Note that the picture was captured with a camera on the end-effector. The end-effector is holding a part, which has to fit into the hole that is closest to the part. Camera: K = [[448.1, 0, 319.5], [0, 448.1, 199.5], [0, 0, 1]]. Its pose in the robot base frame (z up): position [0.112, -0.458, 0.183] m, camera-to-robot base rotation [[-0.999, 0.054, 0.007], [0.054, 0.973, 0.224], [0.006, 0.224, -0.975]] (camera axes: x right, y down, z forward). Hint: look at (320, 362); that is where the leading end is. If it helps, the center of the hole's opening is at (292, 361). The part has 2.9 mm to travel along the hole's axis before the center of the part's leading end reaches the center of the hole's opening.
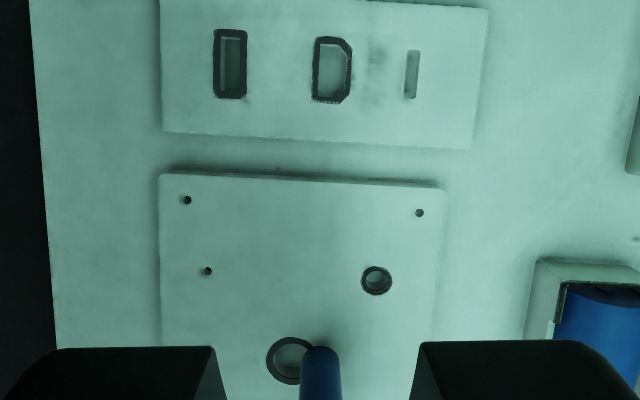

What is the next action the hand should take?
Move the part 12 mm left and 2 mm away from the camera. Then slide it straight in.
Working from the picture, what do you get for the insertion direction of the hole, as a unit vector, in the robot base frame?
[0.00, 0.00, -1.00]
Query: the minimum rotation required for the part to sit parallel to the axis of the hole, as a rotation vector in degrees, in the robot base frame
[-1, 0, 0]
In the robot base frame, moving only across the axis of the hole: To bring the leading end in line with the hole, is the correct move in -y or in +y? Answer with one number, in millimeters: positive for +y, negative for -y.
+1
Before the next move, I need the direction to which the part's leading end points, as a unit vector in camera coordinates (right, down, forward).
[-0.01, -0.20, 0.98]
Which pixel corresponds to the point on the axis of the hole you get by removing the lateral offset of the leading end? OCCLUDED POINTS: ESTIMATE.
(292, 365)
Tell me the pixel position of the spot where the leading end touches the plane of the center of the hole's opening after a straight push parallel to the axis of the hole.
(320, 358)
